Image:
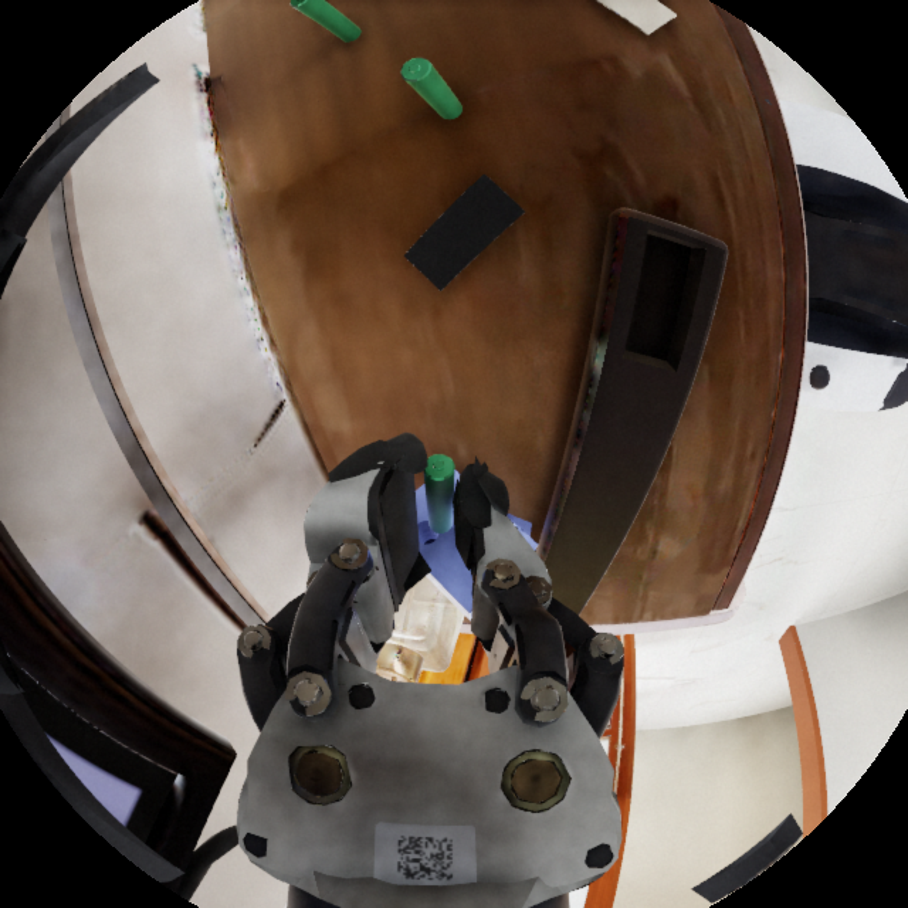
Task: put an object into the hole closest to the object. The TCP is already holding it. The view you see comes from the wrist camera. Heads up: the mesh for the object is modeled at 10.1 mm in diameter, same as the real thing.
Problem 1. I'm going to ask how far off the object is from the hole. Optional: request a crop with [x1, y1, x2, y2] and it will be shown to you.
[370, 440, 520, 590]
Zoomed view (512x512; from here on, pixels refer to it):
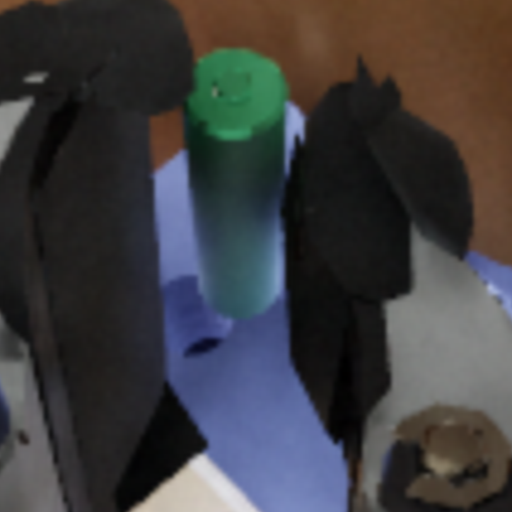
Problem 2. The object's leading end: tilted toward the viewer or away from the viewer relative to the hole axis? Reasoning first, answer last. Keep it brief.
If it were straight, the object would be seen about 21° from end-on
It's seen about 24° from end-on
Its rear end leans 24 - 21 = 3° away from the viewer, so its leading end points toward the viewer
Answer: toward
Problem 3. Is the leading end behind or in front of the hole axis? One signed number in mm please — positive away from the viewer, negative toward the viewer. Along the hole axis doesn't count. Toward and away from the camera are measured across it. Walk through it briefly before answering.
Leading end at [239, 283], hole at [190, 314]
Gap along the axis ≈ 4.2 mm
Pushed straight in, it lands at [241, 294]
Its miss has a component of 5.3 px away from the viewer
Scale that way ≈ 7.35 px/mm
Offset = 5.3 / 7.35 = 0.7 mm
Answer: 0.7
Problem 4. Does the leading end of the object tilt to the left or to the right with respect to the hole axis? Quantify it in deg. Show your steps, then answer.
Leading end at [239, 283]
30 mm back along its center line: [235, 163]
If it were straight, that would be at [215, 182]
The difference has a component of 24.6 px to the right
At about 9.73 px/mm, that's 24.6 / 9.73 = 2.5 mm
Its rear end leans asin(2.5 / 30) = 5° that way, so its leading end points to the left
Answer: 5° left
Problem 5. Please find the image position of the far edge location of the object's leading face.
[228, 248]
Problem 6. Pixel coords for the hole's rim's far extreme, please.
[179, 276]
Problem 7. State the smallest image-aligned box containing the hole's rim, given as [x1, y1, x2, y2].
[148, 275, 232, 355]
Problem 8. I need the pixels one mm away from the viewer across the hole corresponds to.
7.4
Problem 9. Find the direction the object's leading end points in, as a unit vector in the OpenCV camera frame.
[-0.02, 0.58, 0.82]
